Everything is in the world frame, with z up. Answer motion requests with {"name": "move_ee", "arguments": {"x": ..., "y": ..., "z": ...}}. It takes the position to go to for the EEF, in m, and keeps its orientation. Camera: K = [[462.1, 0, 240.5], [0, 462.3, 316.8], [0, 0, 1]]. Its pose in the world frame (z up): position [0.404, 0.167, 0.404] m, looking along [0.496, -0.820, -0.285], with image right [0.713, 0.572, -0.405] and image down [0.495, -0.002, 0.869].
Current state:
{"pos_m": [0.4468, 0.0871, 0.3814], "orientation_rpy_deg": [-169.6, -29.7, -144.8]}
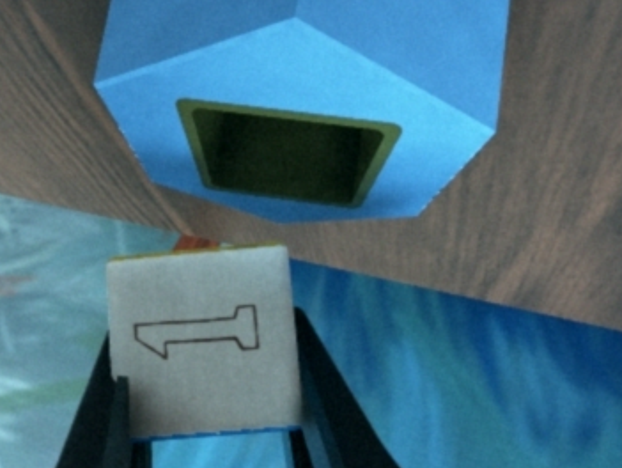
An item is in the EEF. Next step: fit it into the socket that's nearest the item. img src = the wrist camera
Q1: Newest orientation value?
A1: [-169.6, -29.7, -144.8]
